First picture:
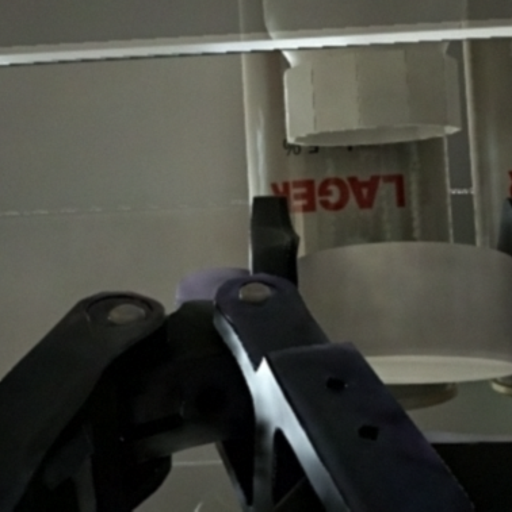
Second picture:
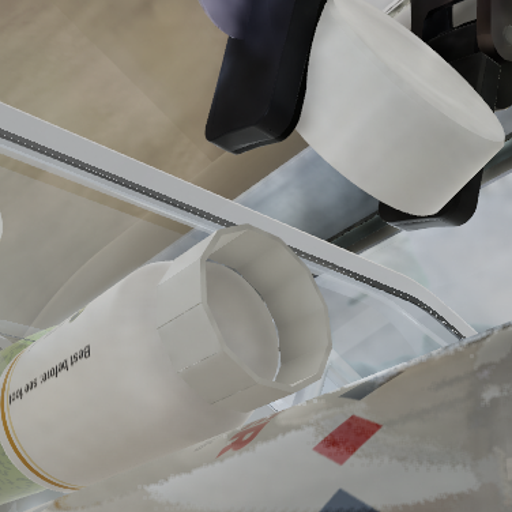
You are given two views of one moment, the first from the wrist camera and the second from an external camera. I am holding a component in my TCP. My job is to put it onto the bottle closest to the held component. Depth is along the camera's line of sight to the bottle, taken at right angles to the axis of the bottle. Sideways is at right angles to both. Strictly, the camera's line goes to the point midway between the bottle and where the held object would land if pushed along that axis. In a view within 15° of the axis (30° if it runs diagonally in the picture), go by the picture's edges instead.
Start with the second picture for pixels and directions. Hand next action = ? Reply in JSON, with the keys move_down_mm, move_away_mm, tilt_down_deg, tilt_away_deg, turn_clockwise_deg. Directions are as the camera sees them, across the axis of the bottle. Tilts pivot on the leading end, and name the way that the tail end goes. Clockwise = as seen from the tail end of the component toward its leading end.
{"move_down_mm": 20.4, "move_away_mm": -16.5, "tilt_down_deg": 15, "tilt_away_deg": -8, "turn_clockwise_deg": 0}
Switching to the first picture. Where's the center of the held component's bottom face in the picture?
(398, 271)
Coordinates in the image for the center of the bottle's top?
(372, 136)
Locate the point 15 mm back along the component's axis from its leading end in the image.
(401, 351)
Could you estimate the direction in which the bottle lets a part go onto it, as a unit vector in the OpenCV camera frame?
[-0.05, -1.00, 0.04]
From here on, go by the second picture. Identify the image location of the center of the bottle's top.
(270, 304)
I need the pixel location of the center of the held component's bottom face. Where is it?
(355, 136)
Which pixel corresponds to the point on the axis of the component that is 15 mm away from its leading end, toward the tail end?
(407, 78)
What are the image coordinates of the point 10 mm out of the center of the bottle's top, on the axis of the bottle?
(304, 286)
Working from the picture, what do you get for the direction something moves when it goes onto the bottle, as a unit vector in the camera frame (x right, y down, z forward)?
[-0.64, 0.39, 0.66]
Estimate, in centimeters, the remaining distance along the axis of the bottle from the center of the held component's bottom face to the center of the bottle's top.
2.8 cm
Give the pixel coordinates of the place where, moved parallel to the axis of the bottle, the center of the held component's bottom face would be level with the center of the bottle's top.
(261, 200)
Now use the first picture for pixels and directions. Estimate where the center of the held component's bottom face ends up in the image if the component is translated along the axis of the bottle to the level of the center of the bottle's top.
(389, 123)
